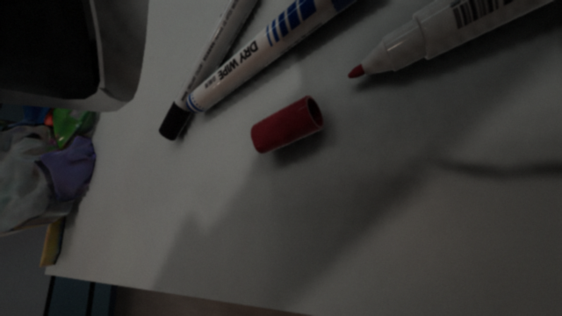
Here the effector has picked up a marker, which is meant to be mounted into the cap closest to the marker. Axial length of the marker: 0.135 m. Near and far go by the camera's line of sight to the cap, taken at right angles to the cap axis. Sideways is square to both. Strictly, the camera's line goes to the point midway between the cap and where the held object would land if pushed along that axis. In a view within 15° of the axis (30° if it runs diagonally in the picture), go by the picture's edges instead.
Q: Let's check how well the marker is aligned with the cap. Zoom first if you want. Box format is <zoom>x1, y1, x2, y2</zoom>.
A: <zoom>260, 0, 440, 180</zoom>
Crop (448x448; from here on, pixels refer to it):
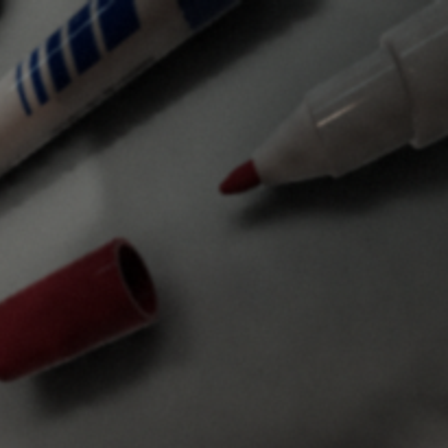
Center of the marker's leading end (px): [219, 191]
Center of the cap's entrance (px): [138, 279]
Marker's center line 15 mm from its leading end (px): [325, 134]
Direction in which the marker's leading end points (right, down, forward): [-0.76, 0.27, 0.58]
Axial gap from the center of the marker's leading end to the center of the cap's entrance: 15.1 mm
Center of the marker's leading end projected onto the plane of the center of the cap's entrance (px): [134, 237]

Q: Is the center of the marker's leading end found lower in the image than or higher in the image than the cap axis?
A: Higher

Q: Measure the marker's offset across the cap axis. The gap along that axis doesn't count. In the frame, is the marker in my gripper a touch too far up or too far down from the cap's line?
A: up

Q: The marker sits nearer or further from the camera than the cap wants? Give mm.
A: Further, 7.6 mm.

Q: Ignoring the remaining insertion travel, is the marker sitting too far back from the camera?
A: Yes.

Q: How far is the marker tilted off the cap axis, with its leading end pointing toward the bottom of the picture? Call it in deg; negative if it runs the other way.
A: 0
